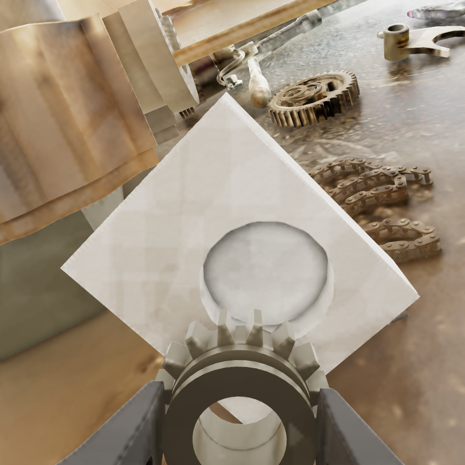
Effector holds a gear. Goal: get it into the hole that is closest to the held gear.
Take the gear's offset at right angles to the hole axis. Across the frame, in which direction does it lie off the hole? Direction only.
left
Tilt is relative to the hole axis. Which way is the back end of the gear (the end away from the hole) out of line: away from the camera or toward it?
Toward it
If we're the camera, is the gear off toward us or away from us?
away from us
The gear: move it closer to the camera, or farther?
Closer
